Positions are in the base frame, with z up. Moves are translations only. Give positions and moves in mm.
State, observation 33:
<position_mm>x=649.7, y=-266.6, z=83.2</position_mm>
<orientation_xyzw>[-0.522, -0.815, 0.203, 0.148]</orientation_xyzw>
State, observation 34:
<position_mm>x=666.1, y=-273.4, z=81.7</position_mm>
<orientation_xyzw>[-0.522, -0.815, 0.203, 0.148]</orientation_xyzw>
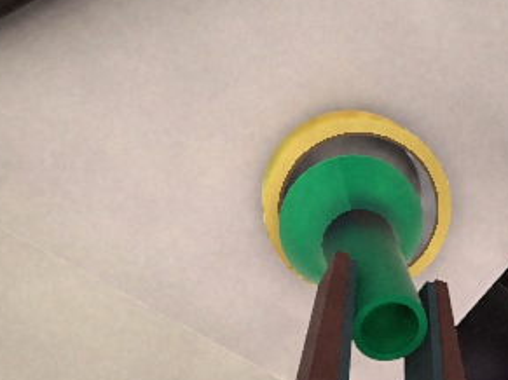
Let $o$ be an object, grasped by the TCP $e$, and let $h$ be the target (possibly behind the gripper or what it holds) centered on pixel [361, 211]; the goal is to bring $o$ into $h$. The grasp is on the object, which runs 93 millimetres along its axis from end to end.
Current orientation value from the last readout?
[-0.522, -0.815, 0.203, 0.148]
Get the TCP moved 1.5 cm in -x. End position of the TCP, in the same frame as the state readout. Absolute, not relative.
x=651.1, y=-273.4, z=81.7
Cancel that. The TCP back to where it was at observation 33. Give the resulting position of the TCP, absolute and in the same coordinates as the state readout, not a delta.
x=649.7, y=-266.6, z=83.2
